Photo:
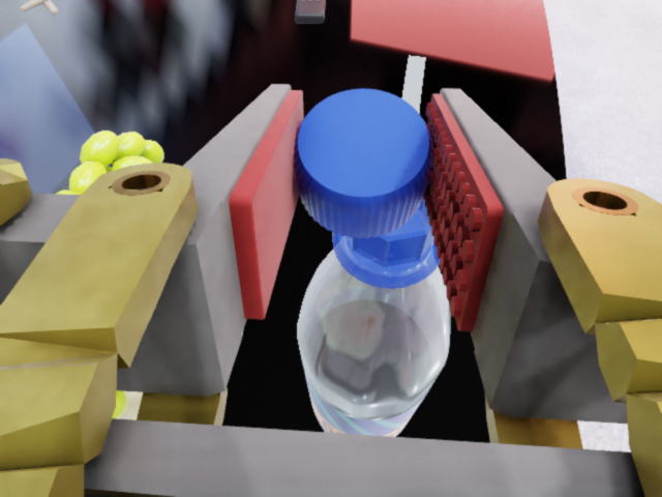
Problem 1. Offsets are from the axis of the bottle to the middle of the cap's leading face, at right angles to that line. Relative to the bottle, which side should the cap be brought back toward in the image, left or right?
Right
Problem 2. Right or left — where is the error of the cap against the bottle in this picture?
Left
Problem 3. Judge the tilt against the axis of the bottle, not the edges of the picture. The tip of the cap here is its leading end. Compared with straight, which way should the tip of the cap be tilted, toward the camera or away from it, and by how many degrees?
Toward the camera, 9°
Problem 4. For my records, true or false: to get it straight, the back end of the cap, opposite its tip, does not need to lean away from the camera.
False
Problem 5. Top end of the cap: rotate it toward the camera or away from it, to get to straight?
Away
